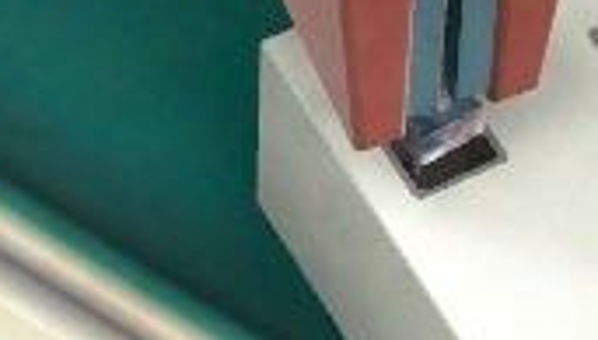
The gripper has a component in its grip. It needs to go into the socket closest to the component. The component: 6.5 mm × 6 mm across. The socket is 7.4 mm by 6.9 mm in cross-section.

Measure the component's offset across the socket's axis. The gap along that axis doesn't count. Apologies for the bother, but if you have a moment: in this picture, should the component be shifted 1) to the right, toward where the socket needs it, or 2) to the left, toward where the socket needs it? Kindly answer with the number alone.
1
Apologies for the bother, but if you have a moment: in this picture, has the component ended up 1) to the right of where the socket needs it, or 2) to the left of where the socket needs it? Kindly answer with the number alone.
2
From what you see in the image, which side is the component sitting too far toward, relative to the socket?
The left
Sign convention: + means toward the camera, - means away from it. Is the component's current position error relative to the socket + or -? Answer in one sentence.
The error is +.
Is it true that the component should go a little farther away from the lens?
Yes
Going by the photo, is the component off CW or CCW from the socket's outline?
It's off 5° CCW.
